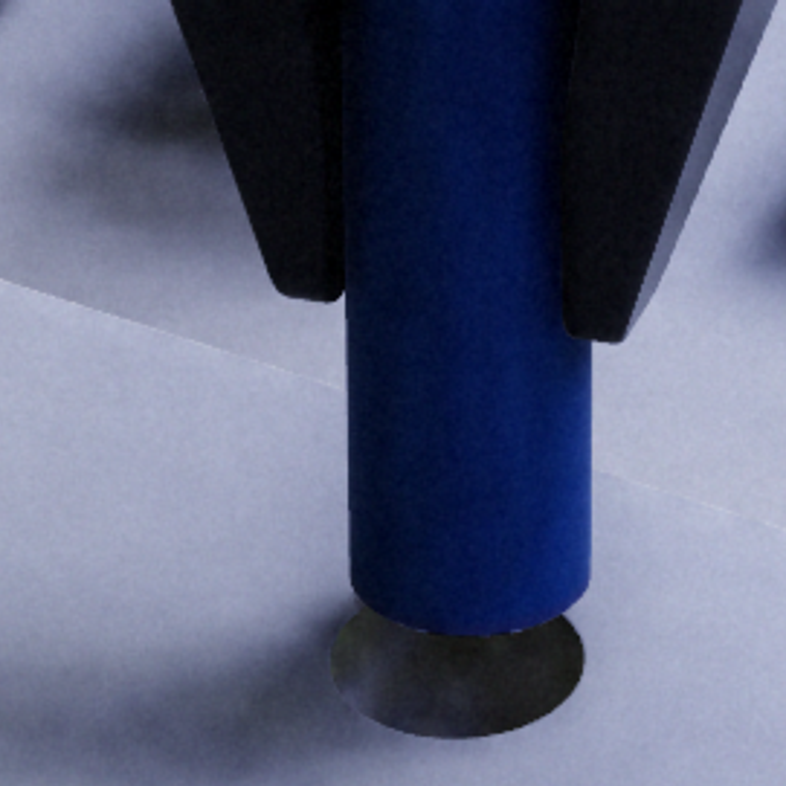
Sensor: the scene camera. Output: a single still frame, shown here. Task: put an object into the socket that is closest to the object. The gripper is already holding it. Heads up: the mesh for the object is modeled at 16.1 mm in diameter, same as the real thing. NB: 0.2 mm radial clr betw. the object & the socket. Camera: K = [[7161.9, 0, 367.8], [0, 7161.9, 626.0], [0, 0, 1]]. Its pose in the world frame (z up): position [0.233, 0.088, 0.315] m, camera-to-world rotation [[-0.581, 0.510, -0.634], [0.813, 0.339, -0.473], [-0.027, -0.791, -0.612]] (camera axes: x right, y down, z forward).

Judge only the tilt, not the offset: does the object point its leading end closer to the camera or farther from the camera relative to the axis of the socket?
Closer
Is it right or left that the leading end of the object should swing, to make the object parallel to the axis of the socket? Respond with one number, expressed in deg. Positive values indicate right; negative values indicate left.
+1
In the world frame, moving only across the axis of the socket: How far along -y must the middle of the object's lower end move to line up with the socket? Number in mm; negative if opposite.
-1
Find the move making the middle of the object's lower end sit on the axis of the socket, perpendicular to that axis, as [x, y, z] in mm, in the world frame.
[3.0, 0.9, 0.0]
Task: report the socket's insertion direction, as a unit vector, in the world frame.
[0.00, 0.00, -1.00]
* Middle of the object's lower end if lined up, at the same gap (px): (456, 606)
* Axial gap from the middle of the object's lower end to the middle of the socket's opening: 4 mm
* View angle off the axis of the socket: 52°
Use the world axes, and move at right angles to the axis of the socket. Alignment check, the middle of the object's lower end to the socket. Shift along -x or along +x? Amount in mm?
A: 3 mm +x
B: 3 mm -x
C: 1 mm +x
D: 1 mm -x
A
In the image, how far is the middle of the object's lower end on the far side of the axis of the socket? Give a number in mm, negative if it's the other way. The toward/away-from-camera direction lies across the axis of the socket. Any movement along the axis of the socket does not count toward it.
+3
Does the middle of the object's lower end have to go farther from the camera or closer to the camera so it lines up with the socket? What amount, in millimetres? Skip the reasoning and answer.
3 mm closer
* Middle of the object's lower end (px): (470, 578)
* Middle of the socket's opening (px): (457, 658)
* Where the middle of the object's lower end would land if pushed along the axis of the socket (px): (471, 630)
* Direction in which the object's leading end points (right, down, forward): [0.01, 0.85, 0.52]
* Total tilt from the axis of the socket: 6°
